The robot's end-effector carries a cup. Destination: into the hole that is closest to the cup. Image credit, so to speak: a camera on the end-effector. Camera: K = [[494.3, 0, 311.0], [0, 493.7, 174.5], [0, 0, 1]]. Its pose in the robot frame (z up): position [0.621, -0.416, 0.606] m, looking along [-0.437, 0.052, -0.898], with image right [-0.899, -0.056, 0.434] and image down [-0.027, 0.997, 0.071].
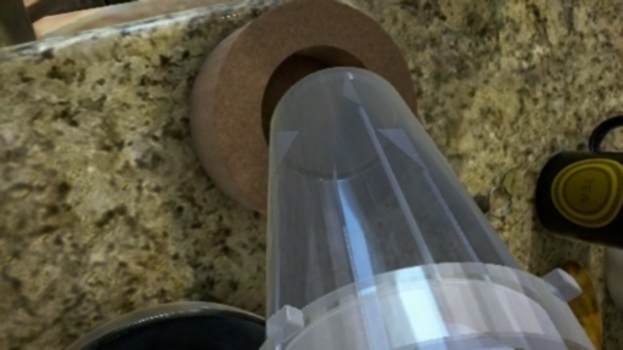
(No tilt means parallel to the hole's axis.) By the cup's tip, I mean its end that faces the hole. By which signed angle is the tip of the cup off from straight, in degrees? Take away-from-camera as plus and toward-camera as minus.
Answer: +19°

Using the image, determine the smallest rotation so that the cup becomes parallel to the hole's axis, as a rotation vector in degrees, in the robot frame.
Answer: [36, -13, 0]

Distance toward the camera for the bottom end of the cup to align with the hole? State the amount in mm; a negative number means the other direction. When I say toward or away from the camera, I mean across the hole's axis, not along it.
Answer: -6.7

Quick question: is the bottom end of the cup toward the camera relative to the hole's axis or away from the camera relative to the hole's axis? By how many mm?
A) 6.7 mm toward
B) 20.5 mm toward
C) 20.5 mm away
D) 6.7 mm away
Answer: A

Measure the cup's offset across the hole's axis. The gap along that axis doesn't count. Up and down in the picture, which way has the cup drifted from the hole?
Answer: Down

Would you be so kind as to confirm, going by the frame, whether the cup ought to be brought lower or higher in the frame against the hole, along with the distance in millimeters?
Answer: Higher, 6.4 mm

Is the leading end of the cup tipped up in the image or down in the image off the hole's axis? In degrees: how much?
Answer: up, 33 degrees
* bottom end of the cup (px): x=337, y=126
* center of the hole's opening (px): x=326, y=115
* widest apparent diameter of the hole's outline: 139 px
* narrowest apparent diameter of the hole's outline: 122 px
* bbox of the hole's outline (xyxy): [261, 45, 383, 183]
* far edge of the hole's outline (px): x=383, y=112
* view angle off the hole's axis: 28 degrees
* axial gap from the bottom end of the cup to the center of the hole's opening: 25.1 mm
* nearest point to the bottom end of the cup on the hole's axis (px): x=347, y=113
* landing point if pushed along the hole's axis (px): x=316, y=127
